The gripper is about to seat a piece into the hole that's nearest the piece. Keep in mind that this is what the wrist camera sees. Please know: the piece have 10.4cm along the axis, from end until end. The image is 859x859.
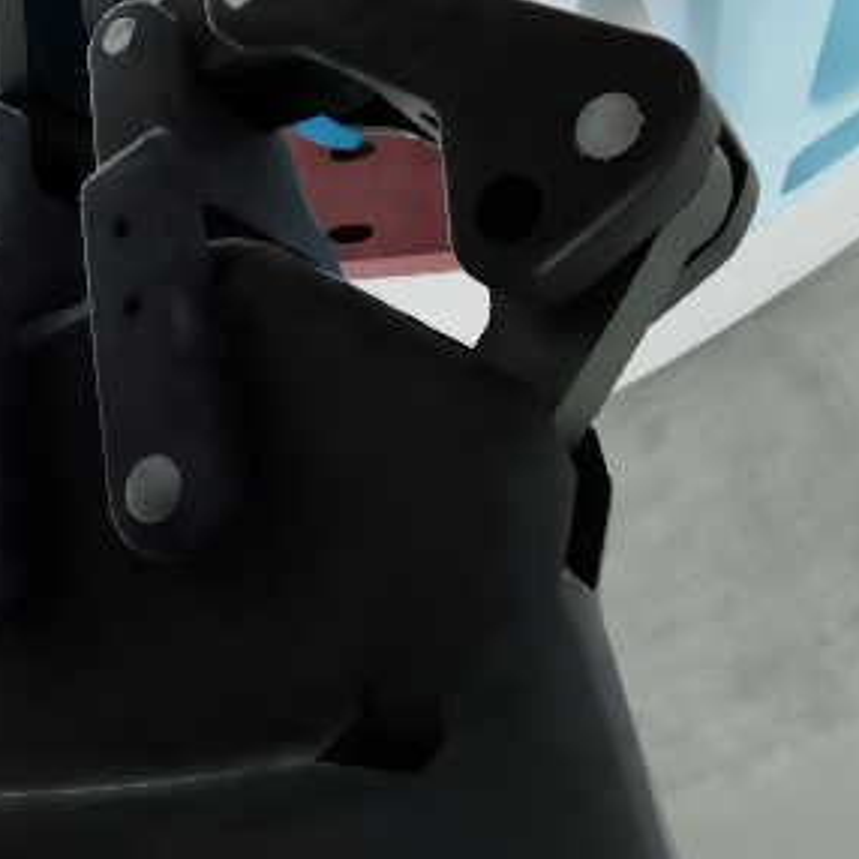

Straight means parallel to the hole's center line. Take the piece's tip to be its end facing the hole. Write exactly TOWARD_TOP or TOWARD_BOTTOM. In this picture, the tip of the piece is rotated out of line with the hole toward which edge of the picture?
TOWARD_BOTTOM

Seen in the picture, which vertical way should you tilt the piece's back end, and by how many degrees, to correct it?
Down, 4°

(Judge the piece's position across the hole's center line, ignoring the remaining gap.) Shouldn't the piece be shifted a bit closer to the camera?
No

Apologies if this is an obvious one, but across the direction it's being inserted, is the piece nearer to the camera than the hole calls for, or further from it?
nearer

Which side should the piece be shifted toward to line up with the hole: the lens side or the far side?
the far side
